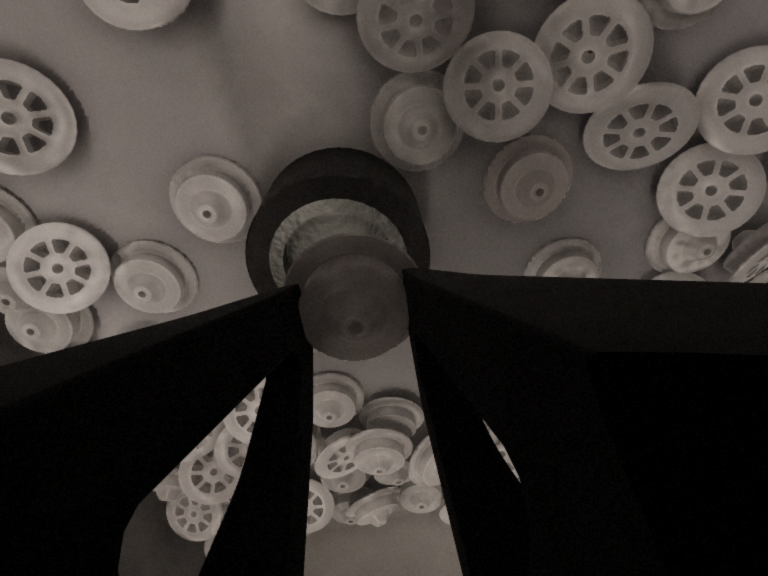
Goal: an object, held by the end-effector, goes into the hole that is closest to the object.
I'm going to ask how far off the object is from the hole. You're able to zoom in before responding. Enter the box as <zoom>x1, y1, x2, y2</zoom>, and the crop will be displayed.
<zoom>180, 0, 610, 430</zoom>
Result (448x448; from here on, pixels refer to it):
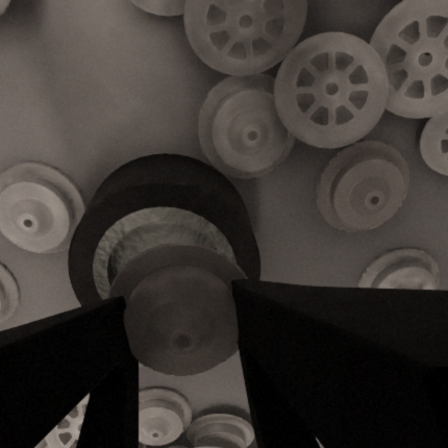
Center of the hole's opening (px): (165, 275)
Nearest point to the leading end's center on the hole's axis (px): (158, 354)
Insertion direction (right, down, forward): [-0.05, -0.53, 0.85]
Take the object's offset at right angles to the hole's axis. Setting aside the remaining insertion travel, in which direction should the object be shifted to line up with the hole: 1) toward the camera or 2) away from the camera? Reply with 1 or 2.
2
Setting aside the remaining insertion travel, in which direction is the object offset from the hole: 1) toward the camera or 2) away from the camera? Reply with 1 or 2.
1
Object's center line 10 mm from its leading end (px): (182, 336)
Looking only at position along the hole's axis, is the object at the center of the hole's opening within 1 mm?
No
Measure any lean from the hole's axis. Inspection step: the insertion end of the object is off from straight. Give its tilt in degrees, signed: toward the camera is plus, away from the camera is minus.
-5°
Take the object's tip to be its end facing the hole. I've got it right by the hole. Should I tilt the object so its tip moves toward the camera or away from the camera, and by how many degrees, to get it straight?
Tip toward the camera, 5°
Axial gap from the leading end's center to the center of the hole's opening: 33.9 mm
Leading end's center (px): (181, 309)
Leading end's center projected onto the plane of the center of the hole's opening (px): (183, 237)
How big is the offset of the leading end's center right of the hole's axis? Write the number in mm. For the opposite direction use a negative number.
4.1
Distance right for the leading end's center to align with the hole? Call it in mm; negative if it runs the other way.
-4.1
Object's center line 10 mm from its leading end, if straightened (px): (181, 341)
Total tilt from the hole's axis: 5°
